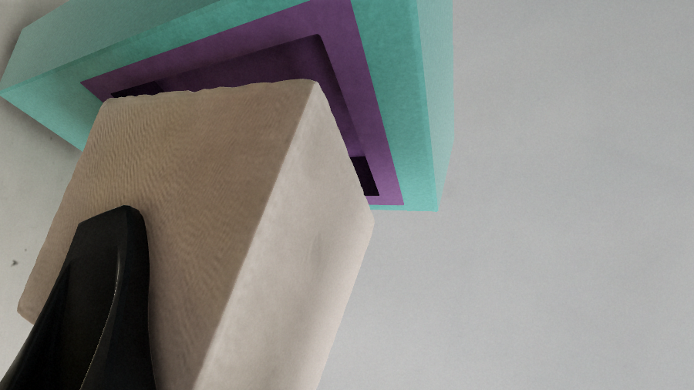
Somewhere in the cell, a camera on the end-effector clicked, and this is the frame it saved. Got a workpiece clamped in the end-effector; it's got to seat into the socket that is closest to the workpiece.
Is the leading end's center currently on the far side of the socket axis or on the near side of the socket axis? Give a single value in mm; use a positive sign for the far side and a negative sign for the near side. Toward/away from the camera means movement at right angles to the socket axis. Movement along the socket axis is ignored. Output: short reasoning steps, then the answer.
Leading end at (248, 162), socket at (251, 146)
Gap along the axis ≈ 9.4 mm
Pushed straight in, it lands at (255, 139)
Its miss has a component of 8.3 px to the near side
Scale that way ≈ 1.4 px/mm
Offset = 8.3 / 1.4 = 5.9 mm
So: -5.9
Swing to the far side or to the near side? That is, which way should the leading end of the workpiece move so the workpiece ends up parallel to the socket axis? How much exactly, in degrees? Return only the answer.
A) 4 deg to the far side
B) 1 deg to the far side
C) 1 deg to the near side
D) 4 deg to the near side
A
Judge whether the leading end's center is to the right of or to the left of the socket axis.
Right
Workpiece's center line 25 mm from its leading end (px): (224, 224)
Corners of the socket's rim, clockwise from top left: (108, 92), (319, 33), (380, 196), (222, 194)
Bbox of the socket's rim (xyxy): [108, 33, 380, 196]
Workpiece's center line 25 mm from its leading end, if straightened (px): (229, 224)
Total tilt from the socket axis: 5 deg
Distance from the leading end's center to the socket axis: 6.0 mm
